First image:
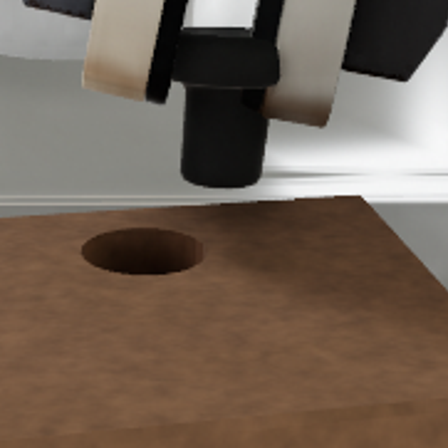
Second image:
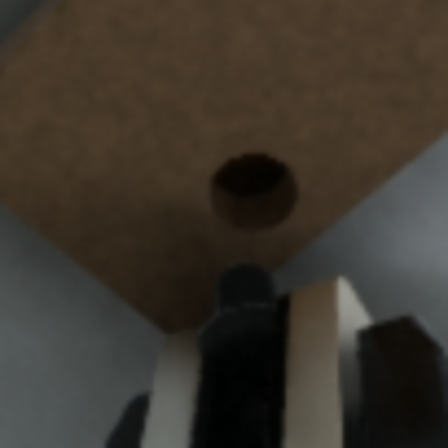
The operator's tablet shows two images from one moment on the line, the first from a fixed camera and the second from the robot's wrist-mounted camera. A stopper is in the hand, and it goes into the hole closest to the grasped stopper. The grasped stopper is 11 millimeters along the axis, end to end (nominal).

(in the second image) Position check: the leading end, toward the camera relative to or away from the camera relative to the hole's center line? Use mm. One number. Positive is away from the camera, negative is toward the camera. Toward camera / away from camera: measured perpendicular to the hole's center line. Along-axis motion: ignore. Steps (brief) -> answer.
The second image: leading end at (244, 280), hole at (253, 193)
The first image: leading end at (220, 184), hole at (144, 250)
Let g be the gap along the axis, d the offset away from the second image's camera, and s the offset to the right in the second image
s ≈ -2.2 mm
In the second image it looks 8.4 mm out along the axis: 0.51 g + 0.86 d + 0.02 s = 8.4
In the first image it looks 4.9 mm out along the axis: 0.93 g + 0.33 d + 0.15 s = 4.9
Solving: g = 2.7 mm, d = 8.2 mm
Answer: 8.2

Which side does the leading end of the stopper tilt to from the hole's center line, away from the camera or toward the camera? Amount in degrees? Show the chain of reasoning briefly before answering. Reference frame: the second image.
If it were straight, the stopper would be seen about 36° from end-on
It's seen about 46° from end-on
Its tail end leans 46 - 36 = 10° away from the camera, so its leading end points toward the camera
Answer: Toward, 10°
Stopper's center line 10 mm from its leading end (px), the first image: (232, 48)
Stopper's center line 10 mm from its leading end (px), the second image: (253, 362)
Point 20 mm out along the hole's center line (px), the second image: (275, 325)
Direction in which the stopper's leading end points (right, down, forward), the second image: [-0.04, -0.52, 0.85]
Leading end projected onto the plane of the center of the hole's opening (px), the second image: (242, 265)
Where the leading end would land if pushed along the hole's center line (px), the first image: (219, 217)
